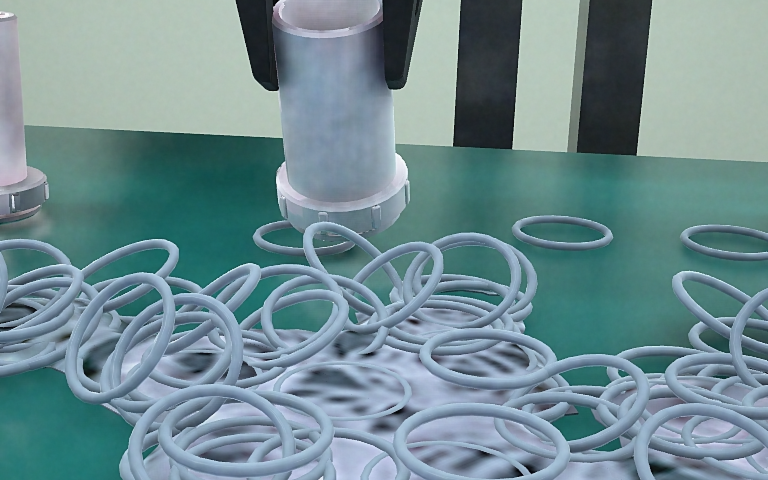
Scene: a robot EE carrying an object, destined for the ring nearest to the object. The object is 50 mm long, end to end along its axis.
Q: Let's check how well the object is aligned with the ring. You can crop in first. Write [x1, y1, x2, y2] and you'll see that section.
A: [180, 0, 570, 390]
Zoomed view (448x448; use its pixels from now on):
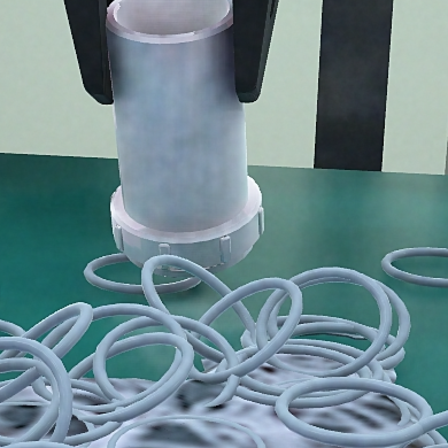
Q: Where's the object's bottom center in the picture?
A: [189, 241]
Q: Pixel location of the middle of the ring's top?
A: [143, 268]
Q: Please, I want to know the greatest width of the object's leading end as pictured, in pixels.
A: 132 px
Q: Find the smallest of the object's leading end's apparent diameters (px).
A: 74 px
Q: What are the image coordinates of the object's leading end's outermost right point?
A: [255, 238]
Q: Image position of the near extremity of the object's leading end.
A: [191, 280]
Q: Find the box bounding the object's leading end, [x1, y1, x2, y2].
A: [123, 205, 254, 280]
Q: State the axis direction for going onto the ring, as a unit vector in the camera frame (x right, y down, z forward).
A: [-0.03, 0.95, 0.30]
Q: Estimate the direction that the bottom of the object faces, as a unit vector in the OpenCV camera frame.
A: [0.04, 0.81, 0.59]
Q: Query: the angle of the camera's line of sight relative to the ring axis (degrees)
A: 73 deg
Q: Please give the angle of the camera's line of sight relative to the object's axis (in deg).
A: 56 deg
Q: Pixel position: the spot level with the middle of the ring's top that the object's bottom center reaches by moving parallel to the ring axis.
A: [188, 269]
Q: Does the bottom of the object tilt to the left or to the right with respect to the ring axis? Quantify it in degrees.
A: Right, 5 deg
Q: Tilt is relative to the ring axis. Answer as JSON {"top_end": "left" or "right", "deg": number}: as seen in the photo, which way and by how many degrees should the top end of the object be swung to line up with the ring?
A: {"top_end": "right", "deg": 5}
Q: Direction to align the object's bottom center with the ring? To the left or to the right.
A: Left
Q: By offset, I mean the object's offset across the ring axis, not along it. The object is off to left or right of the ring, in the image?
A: Right
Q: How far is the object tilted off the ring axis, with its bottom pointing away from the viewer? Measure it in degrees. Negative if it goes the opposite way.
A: 18
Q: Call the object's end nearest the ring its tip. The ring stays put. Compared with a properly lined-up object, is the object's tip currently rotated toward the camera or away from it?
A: The tip is rotated 18° away from the camera.
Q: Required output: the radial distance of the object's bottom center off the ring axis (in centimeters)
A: 0.90 cm
